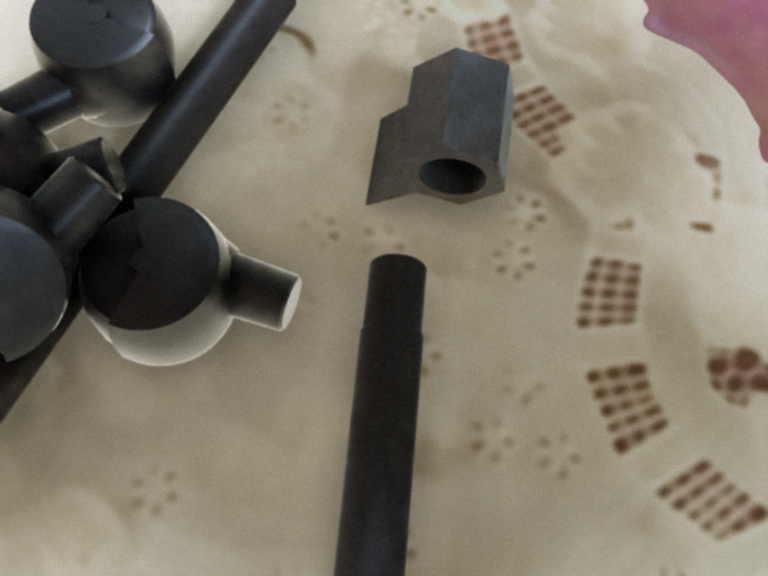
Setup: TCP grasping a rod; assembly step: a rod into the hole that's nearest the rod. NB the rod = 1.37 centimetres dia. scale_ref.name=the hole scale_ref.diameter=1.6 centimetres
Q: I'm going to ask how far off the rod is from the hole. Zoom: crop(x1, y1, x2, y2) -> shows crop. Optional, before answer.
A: crop(160, 126, 610, 576)
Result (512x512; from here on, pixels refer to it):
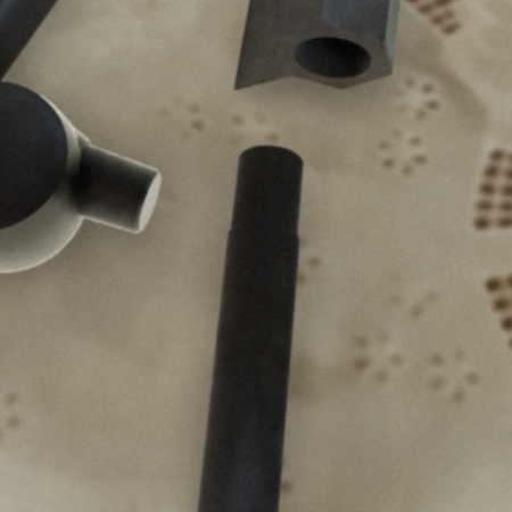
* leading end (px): (271, 158)
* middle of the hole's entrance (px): (332, 58)
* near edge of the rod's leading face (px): (272, 144)
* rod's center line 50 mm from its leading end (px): (246, 416)
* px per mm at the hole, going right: 4.9
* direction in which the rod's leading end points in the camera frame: [0.09, -0.92, 0.39]

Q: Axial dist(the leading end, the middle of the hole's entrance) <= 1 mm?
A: no
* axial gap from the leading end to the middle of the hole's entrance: 24.2 mm
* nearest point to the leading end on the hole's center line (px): (317, 165)
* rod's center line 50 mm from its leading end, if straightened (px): (231, 414)

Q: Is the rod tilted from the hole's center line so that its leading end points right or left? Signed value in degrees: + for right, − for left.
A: -3
